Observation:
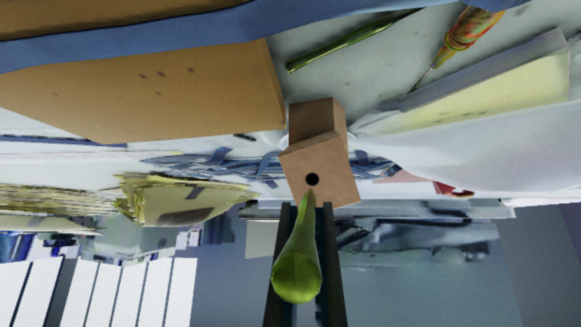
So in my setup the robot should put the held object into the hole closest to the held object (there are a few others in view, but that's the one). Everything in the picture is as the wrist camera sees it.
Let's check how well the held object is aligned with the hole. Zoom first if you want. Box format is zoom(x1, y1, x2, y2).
zoom(260, 150, 360, 250)
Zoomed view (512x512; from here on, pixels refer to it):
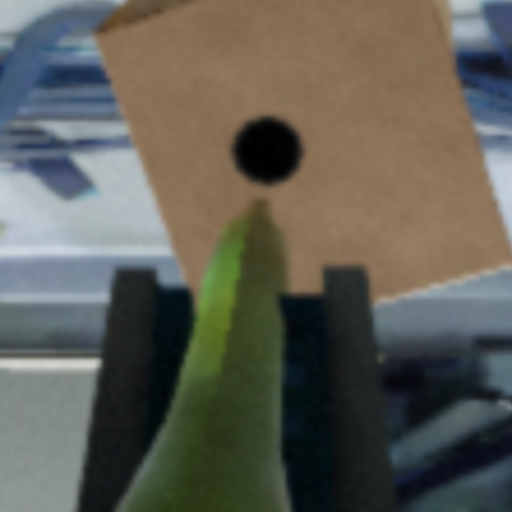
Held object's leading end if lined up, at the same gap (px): (261, 208)
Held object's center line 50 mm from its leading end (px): (242, 312)
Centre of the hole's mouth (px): (267, 151)
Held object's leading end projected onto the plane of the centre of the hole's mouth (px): (266, 151)
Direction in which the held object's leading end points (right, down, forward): [0.13, -0.05, 0.99]
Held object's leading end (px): (259, 209)
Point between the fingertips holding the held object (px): (244, 326)
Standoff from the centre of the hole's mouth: 25.8 mm

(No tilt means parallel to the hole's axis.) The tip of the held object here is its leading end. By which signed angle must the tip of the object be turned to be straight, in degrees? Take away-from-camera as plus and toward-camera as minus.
-10°

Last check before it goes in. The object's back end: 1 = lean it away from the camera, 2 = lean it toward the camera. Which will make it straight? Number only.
1
